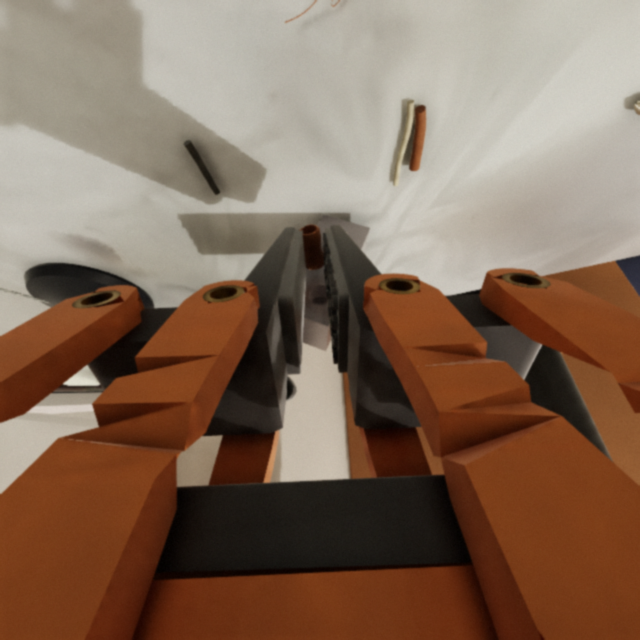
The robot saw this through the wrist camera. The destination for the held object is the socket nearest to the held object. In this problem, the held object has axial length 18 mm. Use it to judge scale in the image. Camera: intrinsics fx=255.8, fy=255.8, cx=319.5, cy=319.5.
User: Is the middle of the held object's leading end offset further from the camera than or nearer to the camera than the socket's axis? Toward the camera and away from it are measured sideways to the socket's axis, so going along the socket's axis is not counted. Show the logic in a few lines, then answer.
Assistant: Leading end at (315, 265), socket at (320, 294)
Gap along the axis ≈ 9.6 mm
Pushed straight in, it lands at (315, 278)
Its miss has a component of 16.4 px further from the camera
Scale that way ≈ 1.8 px/mm
Offset = 16.4 / 1.8 = 9.1 mm
Answer: Further

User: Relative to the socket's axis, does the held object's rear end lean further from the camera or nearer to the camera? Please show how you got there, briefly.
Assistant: If it were straight, the held object would be seen about 38° from end-on
It's seen about 52° from end-on
Its rear end leans 52 - 38 = 14° further from the camera, so its leading end points nearer to the camera
Answer: Further

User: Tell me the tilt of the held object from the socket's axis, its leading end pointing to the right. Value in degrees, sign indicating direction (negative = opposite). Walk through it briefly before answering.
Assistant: Leading end at (315, 265)
10 mm back along its center line: (312, 245)
If it were straight, that would be at (315, 249)
The difference has a component of 3.6 px to the left
At about 2.46 px/mm, that's 3.6 / 2.46 = 1.5 mm
Its rear end leans asin(1.5 / 10) = 9° that way, so its leading end points to the right
Answer: 9
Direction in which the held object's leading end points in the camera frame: [0.14, 0.63, 0.76]
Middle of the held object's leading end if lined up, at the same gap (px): (320, 282)
